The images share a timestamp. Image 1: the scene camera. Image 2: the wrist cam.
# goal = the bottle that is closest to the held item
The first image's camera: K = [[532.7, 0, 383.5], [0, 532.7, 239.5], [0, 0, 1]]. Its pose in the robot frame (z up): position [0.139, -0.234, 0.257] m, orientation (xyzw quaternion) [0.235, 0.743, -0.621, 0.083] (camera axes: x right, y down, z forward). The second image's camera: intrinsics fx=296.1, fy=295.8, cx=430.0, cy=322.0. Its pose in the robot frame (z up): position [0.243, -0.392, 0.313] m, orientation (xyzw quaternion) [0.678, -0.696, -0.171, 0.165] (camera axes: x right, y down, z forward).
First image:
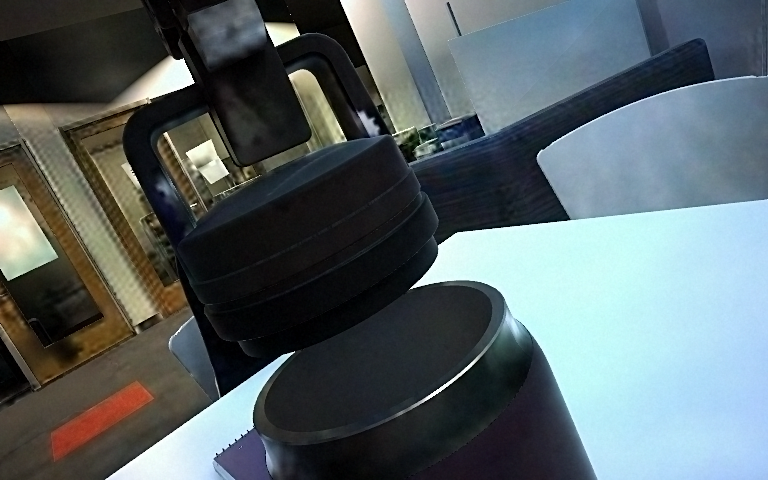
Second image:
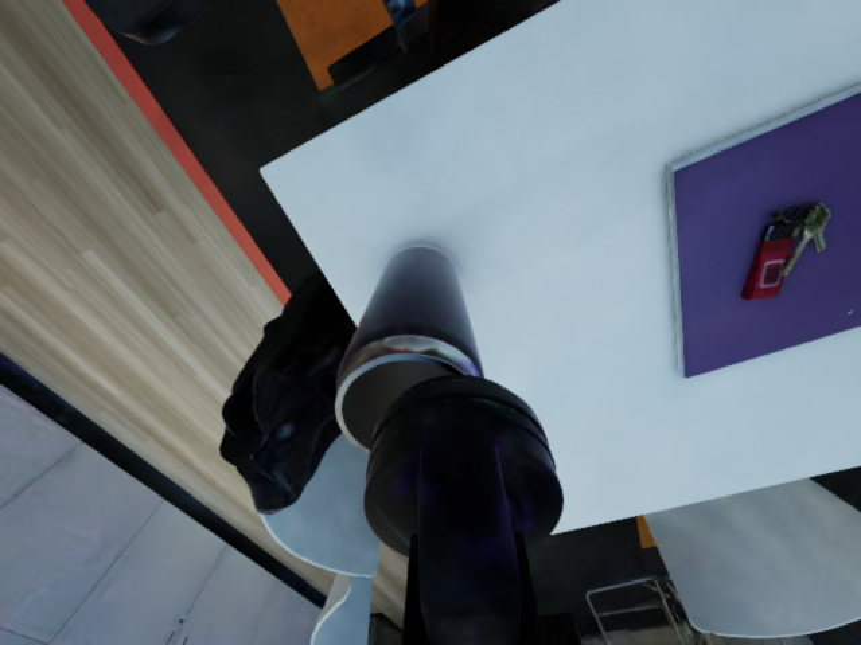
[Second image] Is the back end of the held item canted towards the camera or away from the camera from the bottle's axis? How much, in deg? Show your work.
Leading end at [456, 433]
50 mm back along its center line: [465, 551]
If it were straight, that would be at [467, 553]
The difference has a component of 2.2 px towards the camera
At about 1.61 px/mm, that's 2.2 / 1.61 = 1.4 mm
Its back end leans asin(1.4 / 50) = 2° that way, so its leading end points away from the camera
Answer: towards, 2°
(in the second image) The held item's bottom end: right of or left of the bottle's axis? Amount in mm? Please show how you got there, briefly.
Leading end at [456, 433], bottle at [409, 415]
Gap along the axis ≈ 13.3 mm
Pushed straight in, it lands at [454, 413]
Its miss has a component of 44.9 px right
Scale that way ≈ 1.92 px/mm
Offset = 44.9 / 1.92 = 23.4 mm
Answer: right, 23.4 mm
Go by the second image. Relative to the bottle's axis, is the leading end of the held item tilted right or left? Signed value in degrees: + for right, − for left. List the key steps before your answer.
Leading end at [456, 433]
50 mm back along its center line: [465, 551]
If it were straight, that would be at [467, 553]
The difference has a component of 1.8 px left
At about 3.03 px/mm, that's 1.8 / 3.03 = 0.6 mm
Its back end leans asin(0.6 / 50) = 1° that way, so its leading end points right
Answer: 1
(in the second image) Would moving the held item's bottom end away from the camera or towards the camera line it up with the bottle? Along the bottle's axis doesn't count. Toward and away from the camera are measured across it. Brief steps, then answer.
The second image: leading end at [456, 433], bottle at [409, 415]
The first image: leading end at [339, 291], bottle at [376, 347]
Let g be the gap along the axis, d the offset away from the second image's camera, and s the offset to the right in the second image
s ≈ 23.4 mm
In the second image it looks 6.7 mm out along the axis: 0.71 g + 0.7 d - 0.07 s = 6.7
In the first image it looks -2.5 mm across the axis (right is positive): 1.0 d - 0.04 s = -2.5
Solving: g = 13.3 mm, d = -1.6 mm
Answer: away
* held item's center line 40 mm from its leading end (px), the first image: [280, 180]
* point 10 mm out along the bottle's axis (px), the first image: [361, 317]
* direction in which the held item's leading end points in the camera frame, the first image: [0.44, 0.87, 0.23]
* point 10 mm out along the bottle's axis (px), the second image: [407, 430]
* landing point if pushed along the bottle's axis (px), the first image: [357, 326]
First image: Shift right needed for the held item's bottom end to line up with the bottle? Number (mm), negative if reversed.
2.3
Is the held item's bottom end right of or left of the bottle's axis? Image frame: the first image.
left
